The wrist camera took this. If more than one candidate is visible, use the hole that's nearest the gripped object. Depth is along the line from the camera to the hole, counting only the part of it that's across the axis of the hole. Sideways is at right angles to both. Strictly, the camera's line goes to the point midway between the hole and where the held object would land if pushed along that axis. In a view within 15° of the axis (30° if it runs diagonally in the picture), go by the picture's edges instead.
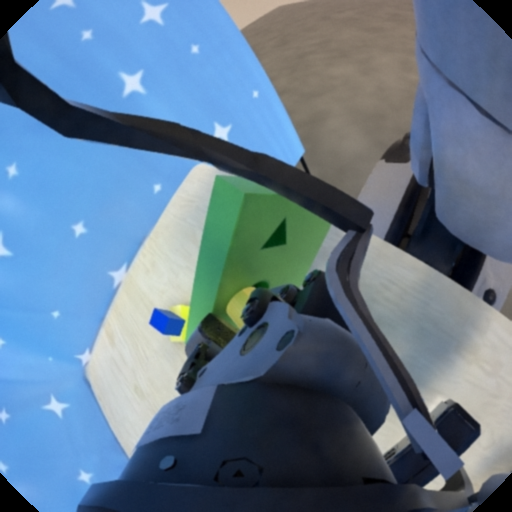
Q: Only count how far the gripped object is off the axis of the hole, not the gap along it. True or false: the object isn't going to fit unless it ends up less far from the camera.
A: False

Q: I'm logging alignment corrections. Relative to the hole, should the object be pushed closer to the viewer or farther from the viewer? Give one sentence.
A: It should be pushed farther from the viewer.

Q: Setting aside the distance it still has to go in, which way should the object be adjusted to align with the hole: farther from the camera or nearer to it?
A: Farther

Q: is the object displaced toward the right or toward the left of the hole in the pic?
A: toward the left

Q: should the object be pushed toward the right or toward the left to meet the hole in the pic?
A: toward the right
